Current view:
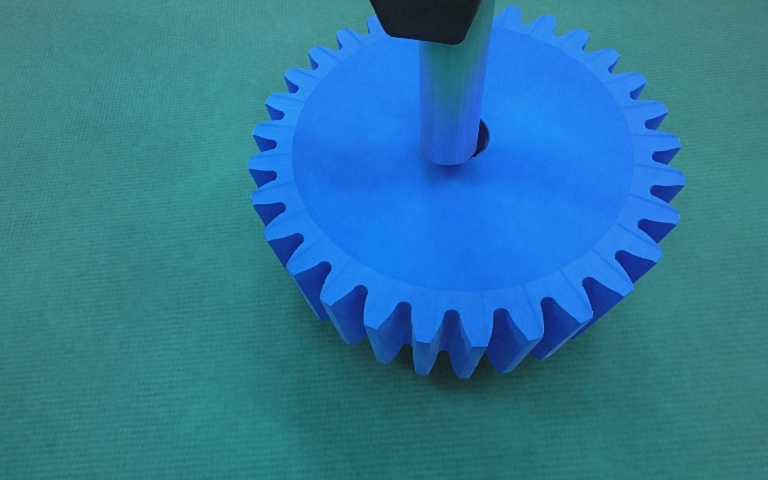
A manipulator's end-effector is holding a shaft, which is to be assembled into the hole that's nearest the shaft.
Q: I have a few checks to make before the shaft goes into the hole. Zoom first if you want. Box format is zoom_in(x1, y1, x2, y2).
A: zoom_in(330, 0, 560, 230)
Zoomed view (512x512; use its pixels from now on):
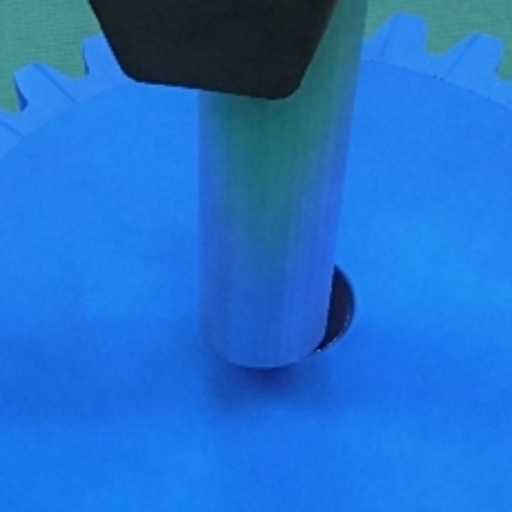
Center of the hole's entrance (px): (281, 300)
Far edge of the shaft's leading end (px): (266, 284)
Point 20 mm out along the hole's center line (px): (300, 143)
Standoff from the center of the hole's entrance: 4 mm
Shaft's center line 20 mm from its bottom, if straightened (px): (277, 161)
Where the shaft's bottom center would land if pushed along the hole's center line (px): (259, 352)
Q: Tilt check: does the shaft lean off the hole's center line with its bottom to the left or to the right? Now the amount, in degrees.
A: Right, 1.5°
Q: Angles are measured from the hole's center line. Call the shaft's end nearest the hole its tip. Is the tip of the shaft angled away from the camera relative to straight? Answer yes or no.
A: no
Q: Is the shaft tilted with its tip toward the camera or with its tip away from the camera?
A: It's tilted 7.8° with its tip toward the camera.
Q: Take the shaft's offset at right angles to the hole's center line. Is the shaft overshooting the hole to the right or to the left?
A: left
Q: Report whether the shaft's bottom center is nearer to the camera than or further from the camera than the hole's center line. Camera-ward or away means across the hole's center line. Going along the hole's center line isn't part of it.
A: Nearer
